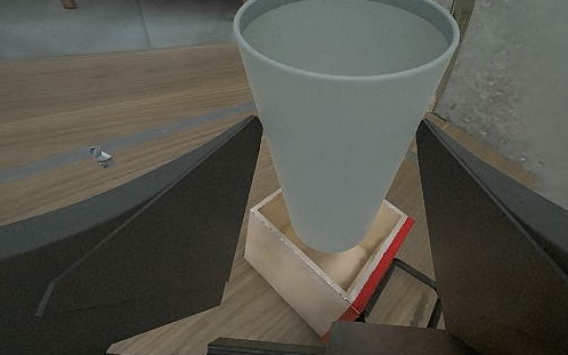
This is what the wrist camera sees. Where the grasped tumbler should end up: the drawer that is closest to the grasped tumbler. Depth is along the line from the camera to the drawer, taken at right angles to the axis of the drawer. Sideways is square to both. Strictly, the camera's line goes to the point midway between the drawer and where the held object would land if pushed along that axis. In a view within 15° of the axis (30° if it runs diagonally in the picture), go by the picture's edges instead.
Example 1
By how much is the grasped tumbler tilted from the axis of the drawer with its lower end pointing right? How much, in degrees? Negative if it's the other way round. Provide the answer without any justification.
+10
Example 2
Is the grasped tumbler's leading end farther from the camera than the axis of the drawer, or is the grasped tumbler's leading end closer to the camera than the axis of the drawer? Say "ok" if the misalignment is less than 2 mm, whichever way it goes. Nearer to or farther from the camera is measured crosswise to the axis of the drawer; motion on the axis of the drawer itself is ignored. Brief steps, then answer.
Lower end at [331, 213], drawer at [334, 213]
Gap along the axis ≈ 11.8 mm
Pushed straight in, it lands at [327, 220]
Its miss has a component of 9.6 px closer to the camera
Scale that way ≈ 0.86 px/mm
Offset = 9.6 / 0.86 = 11.2 mm
So: Closer
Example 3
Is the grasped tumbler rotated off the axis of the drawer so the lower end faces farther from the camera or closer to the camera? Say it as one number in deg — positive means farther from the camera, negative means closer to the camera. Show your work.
Lower end at [331, 213]
50 mm back along its center line: [333, 182]
If it were straight, that would be at [348, 176]
The difference has a component of 10.0 px closer to the camera
At about 0.91 px/mm, that's 10.0 / 0.91 = 11.0 mm
Its top leans asin(11.0 / 50) = 13° that way, so its lower end points farther from the camera
So: +13
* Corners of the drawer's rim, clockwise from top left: [256, 209], [325, 159], [402, 216], [349, 295]
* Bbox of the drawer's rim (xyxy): [256, 159, 402, 295]
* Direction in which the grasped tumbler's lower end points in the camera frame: [-0.02, 0.65, 0.76]
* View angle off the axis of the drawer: 39 degrees
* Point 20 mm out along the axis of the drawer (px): [341, 200]
